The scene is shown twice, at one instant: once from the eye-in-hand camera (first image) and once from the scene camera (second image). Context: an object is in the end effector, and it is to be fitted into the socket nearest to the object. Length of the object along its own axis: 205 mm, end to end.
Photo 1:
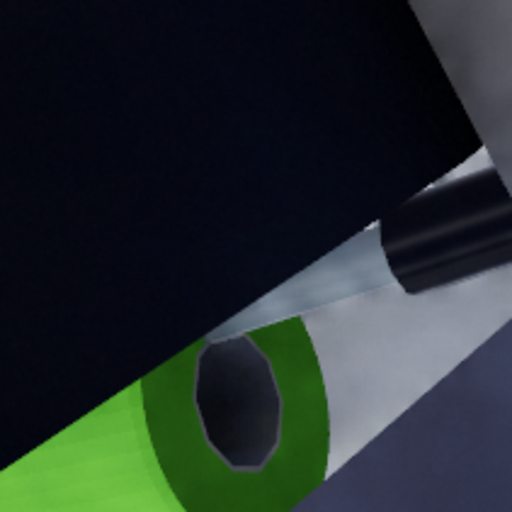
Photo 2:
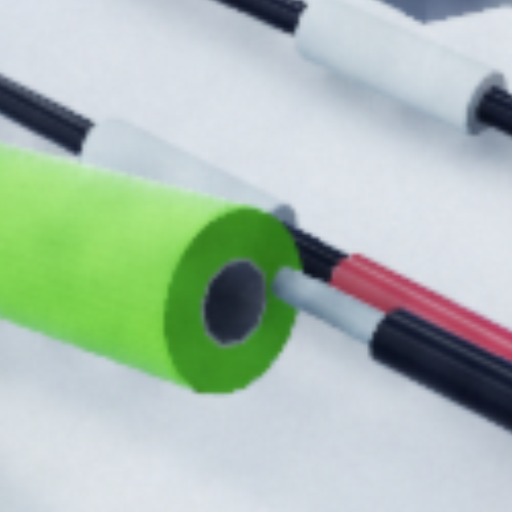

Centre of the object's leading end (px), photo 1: (204, 316)
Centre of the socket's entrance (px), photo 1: (238, 400)
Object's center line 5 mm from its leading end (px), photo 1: (302, 283)
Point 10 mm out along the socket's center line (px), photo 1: (423, 358)
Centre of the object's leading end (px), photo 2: (282, 281)
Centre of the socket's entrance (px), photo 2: (234, 303)
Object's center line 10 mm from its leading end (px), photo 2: (389, 336)
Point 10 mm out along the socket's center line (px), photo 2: (339, 335)
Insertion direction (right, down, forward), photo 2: [-0.65, -0.30, 0.70]
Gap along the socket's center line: 1 mm
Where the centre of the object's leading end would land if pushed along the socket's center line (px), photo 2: (277, 280)
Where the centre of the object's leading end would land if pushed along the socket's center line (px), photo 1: (195, 318)
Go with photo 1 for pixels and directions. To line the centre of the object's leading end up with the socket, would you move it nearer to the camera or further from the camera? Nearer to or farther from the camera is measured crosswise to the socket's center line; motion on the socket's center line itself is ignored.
Further
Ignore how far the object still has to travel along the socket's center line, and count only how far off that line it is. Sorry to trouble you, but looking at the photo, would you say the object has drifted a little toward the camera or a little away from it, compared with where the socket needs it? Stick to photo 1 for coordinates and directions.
toward
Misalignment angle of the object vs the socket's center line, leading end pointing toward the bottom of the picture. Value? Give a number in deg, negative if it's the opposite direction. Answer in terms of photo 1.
+4
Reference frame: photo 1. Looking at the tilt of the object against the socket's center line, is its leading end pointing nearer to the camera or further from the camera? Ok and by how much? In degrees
9° nearer
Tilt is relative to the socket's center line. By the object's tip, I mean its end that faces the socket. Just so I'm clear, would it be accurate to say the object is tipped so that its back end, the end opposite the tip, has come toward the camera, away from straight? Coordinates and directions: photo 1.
No
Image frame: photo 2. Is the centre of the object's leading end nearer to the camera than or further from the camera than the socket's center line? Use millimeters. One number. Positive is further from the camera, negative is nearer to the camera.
+4
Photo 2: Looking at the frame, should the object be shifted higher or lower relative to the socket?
Lower
